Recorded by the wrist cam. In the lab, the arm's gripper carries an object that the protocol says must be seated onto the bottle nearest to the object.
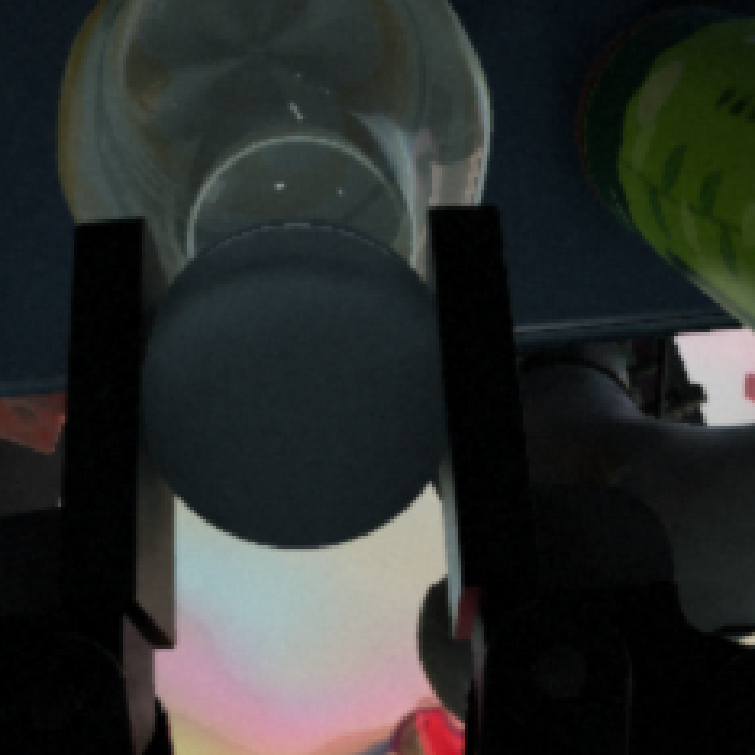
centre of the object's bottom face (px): [298, 358]
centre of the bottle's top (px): [297, 247]
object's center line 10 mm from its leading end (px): [297, 394]
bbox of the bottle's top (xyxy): [175, 127, 418, 361]
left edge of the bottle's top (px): [176, 266]
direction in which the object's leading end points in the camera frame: [-0.03, -0.30, 0.95]
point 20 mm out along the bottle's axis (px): [309, 307]
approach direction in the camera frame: [-0.09, -0.31, 0.95]
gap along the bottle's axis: 2.4 mm
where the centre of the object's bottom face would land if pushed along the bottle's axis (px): [297, 350]
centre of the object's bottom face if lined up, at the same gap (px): [299, 253]
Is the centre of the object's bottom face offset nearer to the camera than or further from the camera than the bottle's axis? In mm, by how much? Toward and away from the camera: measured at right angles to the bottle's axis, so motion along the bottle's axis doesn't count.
further, 10.9 mm
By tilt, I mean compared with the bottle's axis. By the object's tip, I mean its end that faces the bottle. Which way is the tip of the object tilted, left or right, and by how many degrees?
Right, 3 degrees
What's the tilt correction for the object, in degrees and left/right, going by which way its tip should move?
3° left
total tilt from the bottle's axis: 3°
